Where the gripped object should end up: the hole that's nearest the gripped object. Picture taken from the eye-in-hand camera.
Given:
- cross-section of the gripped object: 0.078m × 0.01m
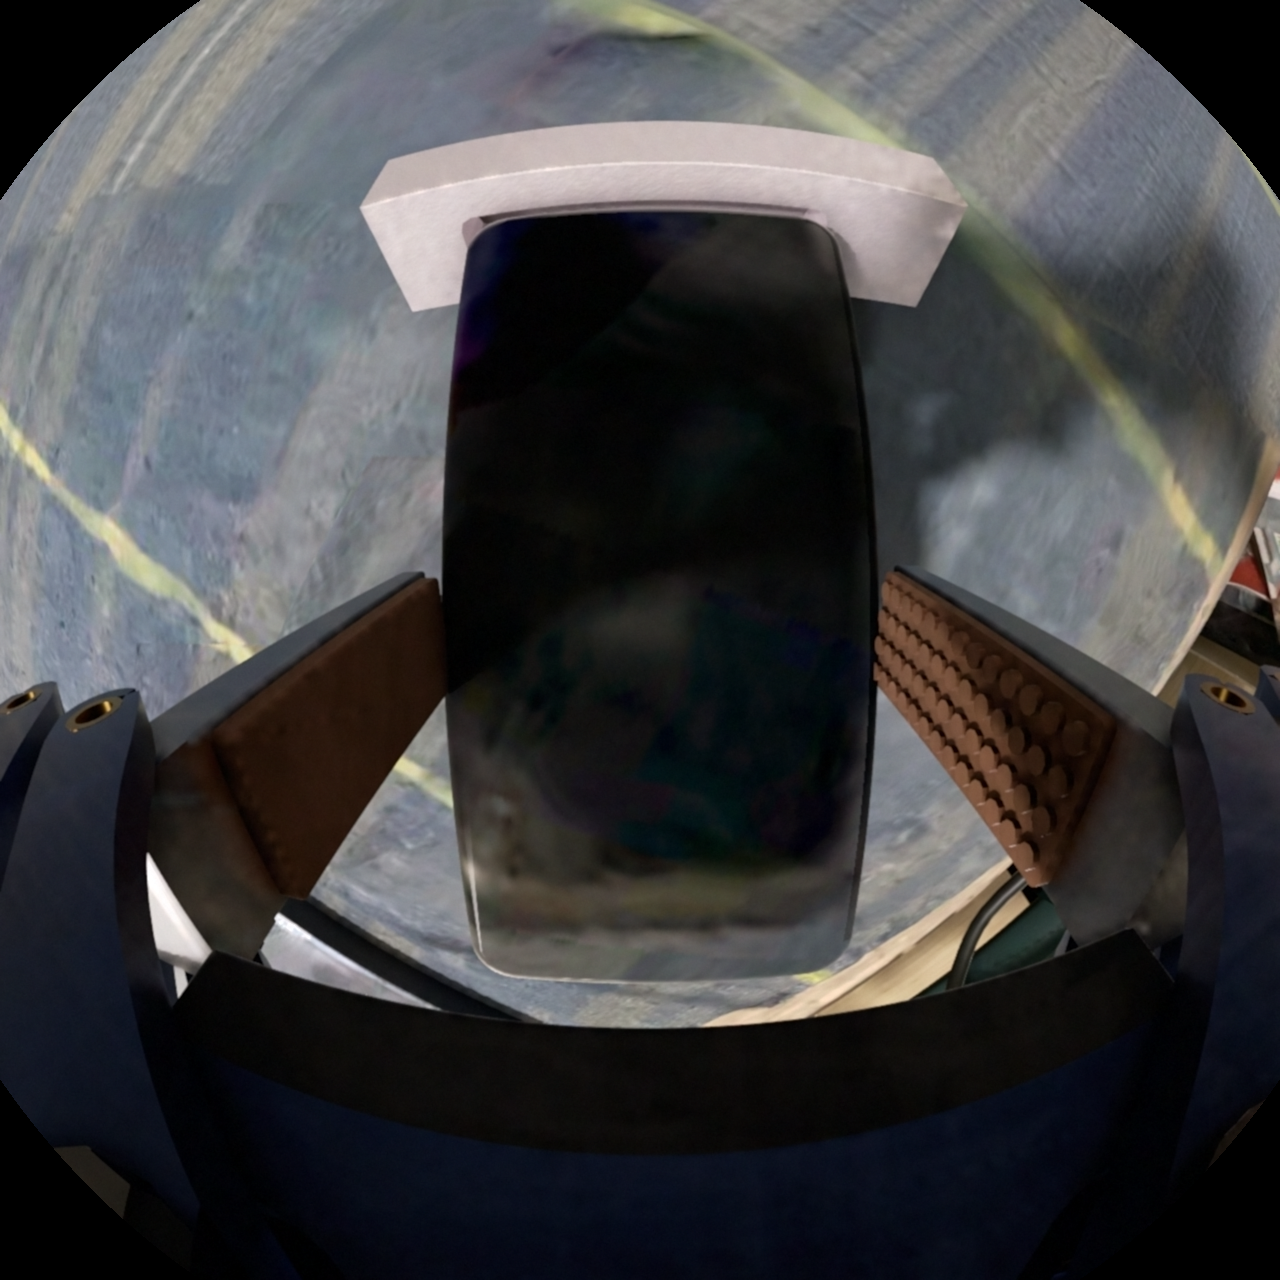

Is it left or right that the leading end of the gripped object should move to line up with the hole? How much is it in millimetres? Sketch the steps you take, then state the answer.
Leading end at (653, 216), hole at (644, 222)
Gap along the axis ≈ 1.8 mm
Pushed straight in, it lands at (653, 212)
Its miss has a component of 8.9 px right
Scale that way ≈ 4.68 px/mm
Offset = 8.9 / 4.68 = 1.9 mm
Answer: Left, 1.9 mm
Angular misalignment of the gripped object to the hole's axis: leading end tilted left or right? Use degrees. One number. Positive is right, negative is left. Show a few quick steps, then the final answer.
Leading end at (653, 216)
50 mm back along its center line: (658, 422)
If it were straight, that would be at (663, 387)
The difference has a component of 5.6 px left
At about 5.95 px/mm, that's 5.6 / 5.95 = 0.9 mm
Its tail end leans asin(0.9 / 50) = 1° that way, so its leading end points right
Answer: +1
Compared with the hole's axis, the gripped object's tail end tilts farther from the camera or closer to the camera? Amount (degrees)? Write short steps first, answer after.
If it were straight, the gripped object would be seen about 33° from end-on
It's seen about 48° from end-on
Its tail end leans 48 - 33 = 15° farther from the camera, so its leading end points closer to the camera
Answer: Farther, 15°
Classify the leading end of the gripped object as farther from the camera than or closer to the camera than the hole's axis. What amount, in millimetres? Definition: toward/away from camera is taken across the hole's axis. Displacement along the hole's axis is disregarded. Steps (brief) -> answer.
Leading end at (653, 216), hole at (644, 222)
Gap along the axis ≈ 1.8 mm
Pushed straight in, it lands at (653, 212)
Its miss has a component of 9.1 px closer to the camera
Scale that way ≈ 3.52 px/mm
Offset = 9.1 / 3.52 = 2.6 mm
Answer: Closer, 2.6 mm
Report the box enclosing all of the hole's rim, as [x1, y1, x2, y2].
[462, 199, 827, 256]
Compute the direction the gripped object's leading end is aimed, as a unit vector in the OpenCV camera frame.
[-0.01, -1.00, -0.05]
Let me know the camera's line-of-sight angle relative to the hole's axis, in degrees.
34°
